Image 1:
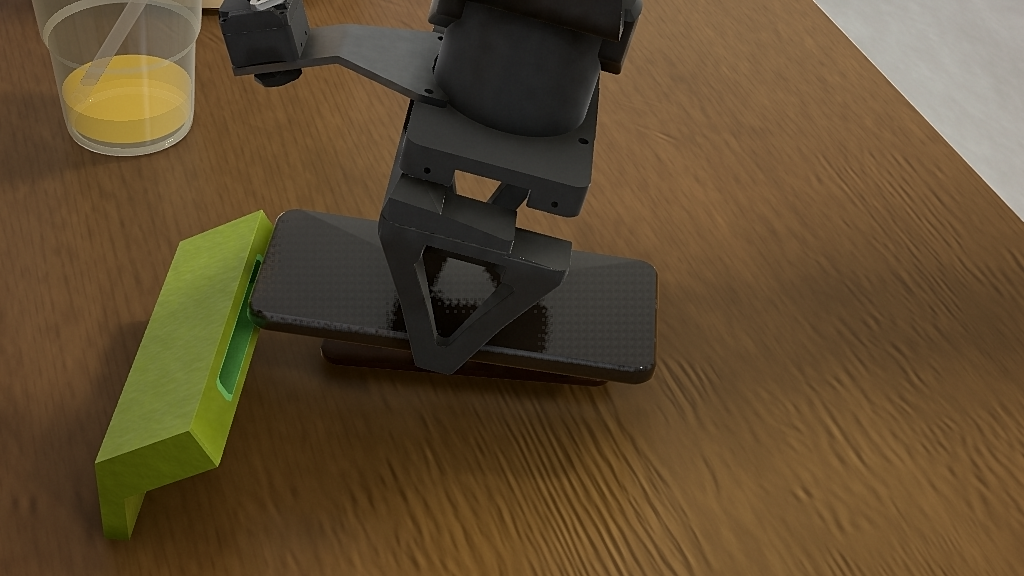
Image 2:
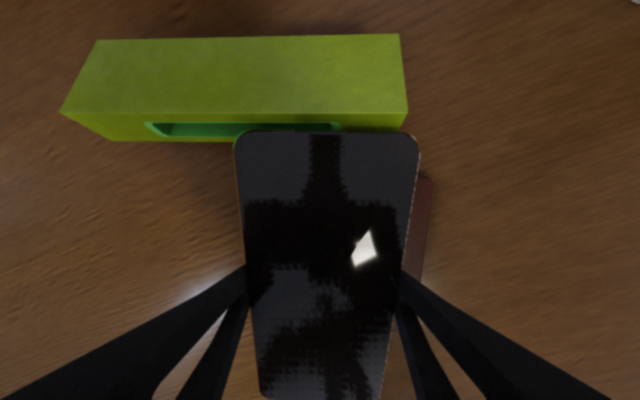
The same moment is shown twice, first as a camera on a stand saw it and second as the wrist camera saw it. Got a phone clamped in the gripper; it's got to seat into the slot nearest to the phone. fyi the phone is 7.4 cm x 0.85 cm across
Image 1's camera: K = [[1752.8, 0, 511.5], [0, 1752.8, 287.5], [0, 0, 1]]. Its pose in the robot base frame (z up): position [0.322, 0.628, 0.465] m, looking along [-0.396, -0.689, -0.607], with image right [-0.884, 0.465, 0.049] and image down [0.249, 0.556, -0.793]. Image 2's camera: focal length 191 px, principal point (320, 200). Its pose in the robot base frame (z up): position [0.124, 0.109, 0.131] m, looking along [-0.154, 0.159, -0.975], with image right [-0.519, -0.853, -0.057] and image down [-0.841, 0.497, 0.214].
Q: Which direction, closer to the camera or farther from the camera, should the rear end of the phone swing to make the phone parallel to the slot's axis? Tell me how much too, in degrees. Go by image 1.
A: 18° closer
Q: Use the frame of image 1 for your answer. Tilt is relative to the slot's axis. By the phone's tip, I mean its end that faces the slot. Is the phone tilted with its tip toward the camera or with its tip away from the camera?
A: It's tilted 18° with its tip toward the camera.
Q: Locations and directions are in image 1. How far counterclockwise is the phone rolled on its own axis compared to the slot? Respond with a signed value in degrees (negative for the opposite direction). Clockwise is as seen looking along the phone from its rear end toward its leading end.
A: -2
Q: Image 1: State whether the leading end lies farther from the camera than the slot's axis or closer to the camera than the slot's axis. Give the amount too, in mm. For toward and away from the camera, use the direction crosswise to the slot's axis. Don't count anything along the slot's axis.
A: 28.8 mm farther
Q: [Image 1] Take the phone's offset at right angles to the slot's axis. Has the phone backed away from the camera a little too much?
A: Yes
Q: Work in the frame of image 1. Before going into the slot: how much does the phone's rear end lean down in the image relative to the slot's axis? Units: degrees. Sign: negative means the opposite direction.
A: +29
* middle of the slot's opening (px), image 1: (244, 324)
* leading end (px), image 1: (262, 264)
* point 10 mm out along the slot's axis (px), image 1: (267, 316)
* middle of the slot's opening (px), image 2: (243, 130)
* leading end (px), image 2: (326, 130)
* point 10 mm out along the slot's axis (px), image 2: (239, 151)
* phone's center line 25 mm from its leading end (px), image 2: (324, 192)
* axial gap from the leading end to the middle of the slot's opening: 1.7 mm
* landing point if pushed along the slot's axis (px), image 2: (326, 126)
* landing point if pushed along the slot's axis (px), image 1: (258, 265)
